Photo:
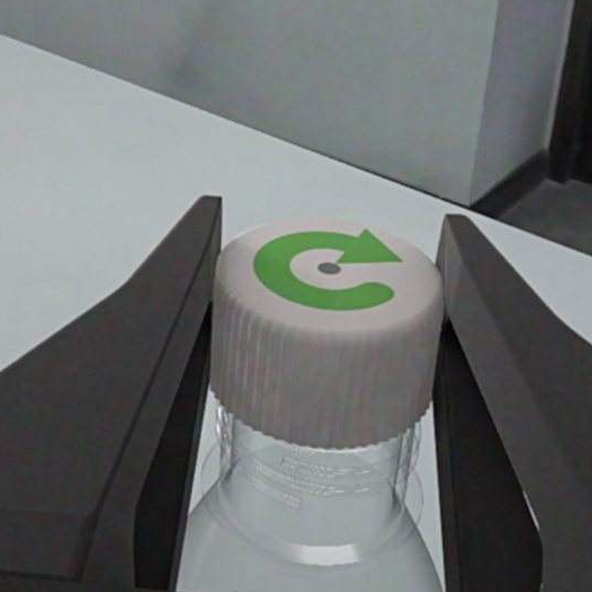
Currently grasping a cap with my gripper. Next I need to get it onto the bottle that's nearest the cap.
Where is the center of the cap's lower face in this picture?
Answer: (318, 373)

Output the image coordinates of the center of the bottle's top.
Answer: (320, 390)

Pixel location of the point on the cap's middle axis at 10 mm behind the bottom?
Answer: (325, 313)

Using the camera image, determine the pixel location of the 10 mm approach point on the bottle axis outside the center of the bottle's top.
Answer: (326, 330)

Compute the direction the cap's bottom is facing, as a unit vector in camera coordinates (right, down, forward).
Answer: [-0.05, 0.91, 0.41]

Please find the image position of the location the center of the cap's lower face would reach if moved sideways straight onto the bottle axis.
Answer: (322, 367)

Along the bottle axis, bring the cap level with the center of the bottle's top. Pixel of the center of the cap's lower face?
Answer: (316, 396)

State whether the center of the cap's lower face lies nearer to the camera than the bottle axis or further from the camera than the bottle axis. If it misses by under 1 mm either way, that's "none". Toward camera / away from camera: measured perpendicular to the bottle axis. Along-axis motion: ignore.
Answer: nearer

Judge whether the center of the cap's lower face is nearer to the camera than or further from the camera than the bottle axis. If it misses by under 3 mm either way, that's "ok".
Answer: ok

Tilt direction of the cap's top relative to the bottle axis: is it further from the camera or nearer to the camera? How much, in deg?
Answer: 0°
